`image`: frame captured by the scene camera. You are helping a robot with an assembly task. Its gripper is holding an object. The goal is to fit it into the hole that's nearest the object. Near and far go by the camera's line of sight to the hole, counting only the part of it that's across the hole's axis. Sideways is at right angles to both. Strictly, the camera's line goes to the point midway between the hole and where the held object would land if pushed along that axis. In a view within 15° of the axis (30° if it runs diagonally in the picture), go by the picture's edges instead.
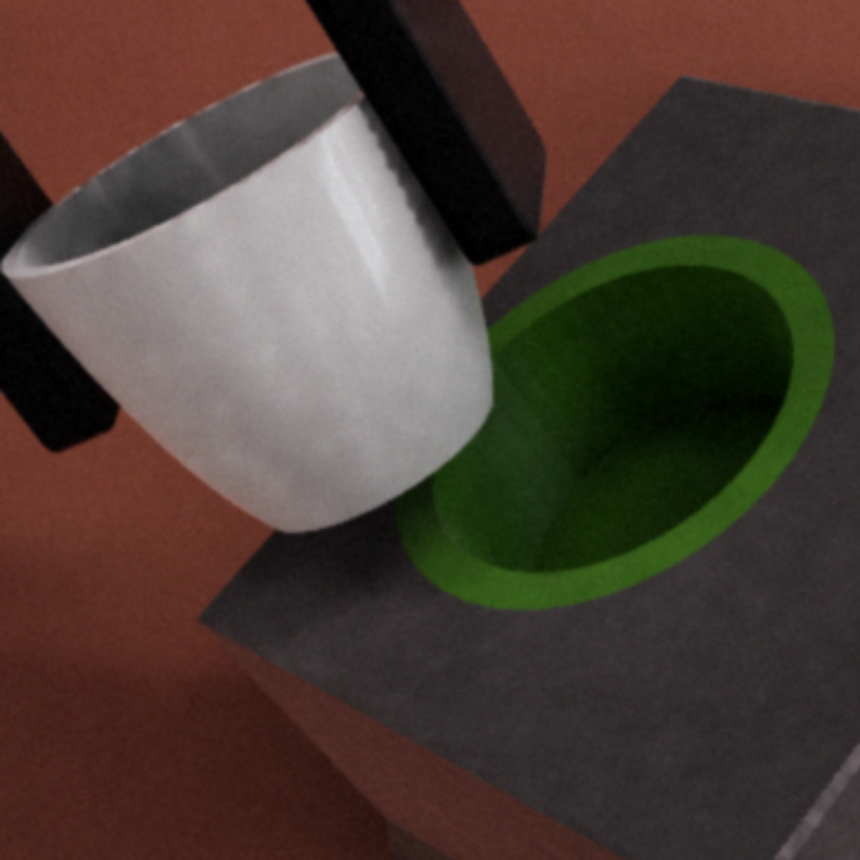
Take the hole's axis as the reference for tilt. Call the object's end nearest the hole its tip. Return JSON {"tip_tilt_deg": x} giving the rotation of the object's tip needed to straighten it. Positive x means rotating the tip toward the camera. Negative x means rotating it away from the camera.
{"tip_tilt_deg": -16}
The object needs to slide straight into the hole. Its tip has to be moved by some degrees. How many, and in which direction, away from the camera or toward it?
16 degrees, away from the camera.
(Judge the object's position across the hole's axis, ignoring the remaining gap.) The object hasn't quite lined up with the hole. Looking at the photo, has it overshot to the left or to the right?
It has overshot to the left.
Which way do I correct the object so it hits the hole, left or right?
right
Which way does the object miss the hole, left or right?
left
